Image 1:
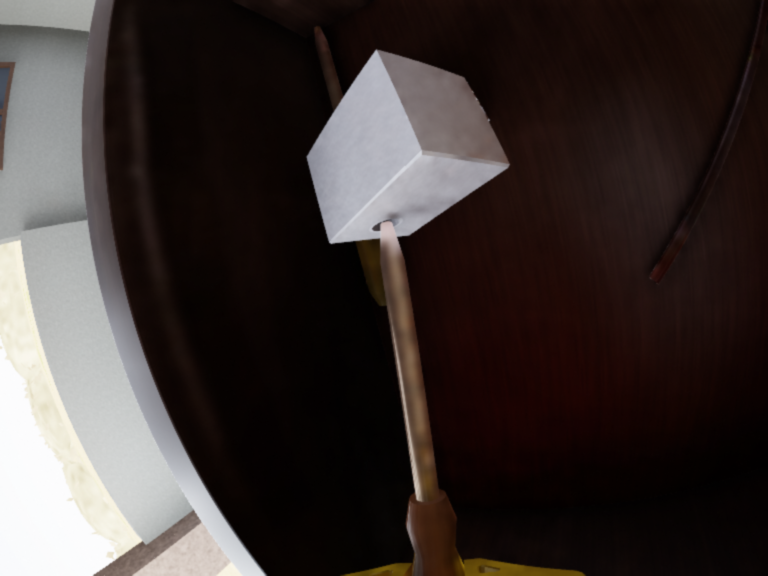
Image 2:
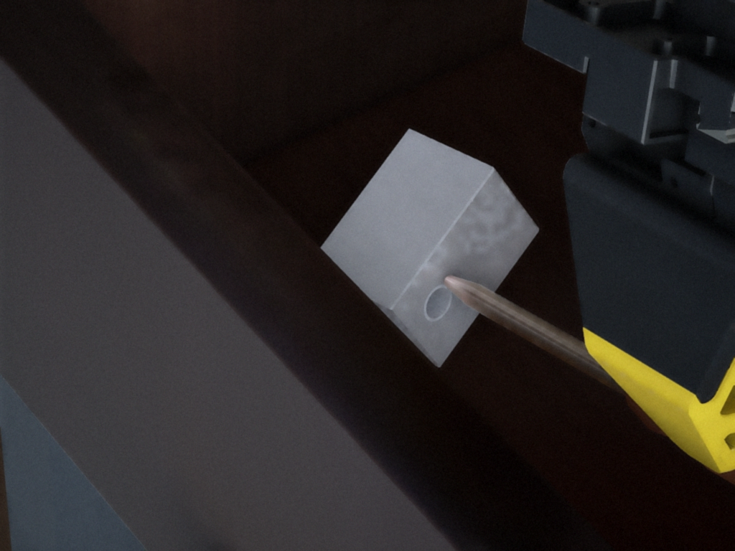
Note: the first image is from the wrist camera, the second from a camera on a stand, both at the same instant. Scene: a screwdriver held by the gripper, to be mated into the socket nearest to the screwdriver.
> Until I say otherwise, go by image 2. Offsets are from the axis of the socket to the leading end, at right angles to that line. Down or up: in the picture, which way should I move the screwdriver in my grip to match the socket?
down
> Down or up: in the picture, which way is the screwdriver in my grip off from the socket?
up
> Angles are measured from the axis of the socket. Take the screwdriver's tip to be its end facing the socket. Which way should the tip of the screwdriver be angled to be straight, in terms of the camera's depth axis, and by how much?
Toward the camera, 8°
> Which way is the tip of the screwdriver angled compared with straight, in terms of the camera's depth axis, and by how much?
Away from the camera, 8°
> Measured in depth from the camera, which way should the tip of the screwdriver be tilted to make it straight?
Toward the camera
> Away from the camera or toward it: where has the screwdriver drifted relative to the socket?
Toward it
